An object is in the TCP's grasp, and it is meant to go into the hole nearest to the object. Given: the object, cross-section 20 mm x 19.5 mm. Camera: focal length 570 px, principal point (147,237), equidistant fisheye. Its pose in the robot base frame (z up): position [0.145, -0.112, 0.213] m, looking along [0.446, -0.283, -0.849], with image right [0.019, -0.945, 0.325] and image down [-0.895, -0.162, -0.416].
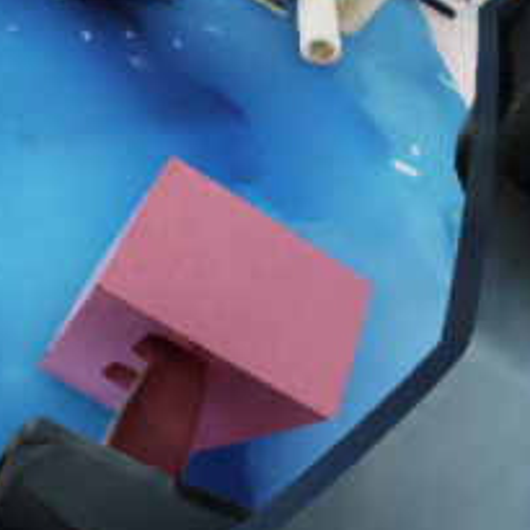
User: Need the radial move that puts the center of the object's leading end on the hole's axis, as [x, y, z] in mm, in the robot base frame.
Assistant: [1.0, 2.1, 2.0]

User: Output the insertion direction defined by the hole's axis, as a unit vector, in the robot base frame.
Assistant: [0.91, -0.42, 0.00]

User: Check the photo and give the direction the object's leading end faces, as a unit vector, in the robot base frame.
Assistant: [0.93, -0.37, -0.01]

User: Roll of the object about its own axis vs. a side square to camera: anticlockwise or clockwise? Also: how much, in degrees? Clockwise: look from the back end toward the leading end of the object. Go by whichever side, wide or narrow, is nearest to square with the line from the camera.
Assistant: clockwise, 12°

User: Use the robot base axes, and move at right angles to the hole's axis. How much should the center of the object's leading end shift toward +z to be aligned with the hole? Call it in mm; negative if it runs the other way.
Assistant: 2.0
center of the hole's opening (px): (174,361)
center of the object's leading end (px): (174,376)
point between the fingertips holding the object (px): (125,482)
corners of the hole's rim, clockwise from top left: (127,350), (153,329), (226,372), (193,387)
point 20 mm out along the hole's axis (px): (143,427)
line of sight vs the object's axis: 70°
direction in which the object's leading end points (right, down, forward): [0.37, -0.77, 0.53]
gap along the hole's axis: 3.0 mm
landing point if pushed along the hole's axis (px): (179,366)
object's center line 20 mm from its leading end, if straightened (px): (143,442)
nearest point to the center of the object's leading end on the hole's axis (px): (170,370)
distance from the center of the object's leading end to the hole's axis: 3.1 mm
